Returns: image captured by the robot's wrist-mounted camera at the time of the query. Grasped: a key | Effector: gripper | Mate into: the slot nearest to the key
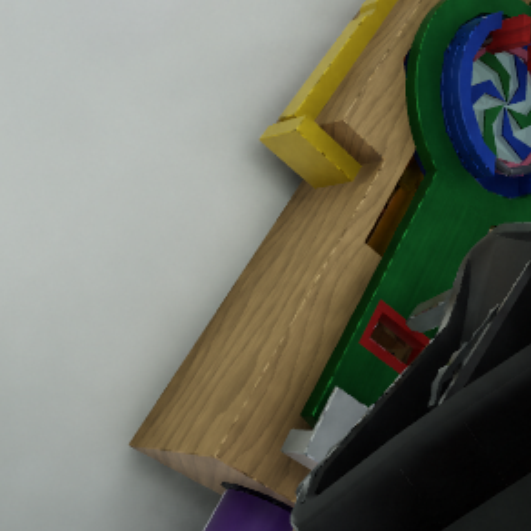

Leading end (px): [424, 338]
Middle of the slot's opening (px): [398, 343]
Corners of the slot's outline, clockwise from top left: [382, 314], [424, 347], [414, 371], [370, 338]
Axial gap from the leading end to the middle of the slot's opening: 12.7 mm
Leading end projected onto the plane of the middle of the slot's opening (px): [389, 339]
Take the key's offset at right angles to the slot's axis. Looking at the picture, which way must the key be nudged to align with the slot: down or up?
Down
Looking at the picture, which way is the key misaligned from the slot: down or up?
Up
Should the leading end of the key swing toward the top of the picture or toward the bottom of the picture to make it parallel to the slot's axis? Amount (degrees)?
Up, 15°
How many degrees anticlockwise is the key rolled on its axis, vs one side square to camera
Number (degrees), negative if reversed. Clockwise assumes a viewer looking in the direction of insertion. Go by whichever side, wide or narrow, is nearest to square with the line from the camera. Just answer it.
+28
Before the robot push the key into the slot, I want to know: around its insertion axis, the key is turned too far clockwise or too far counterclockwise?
Too far clockwise
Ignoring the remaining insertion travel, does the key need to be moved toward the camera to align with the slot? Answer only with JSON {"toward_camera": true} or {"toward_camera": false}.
{"toward_camera": false}
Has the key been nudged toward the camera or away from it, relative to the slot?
Toward it
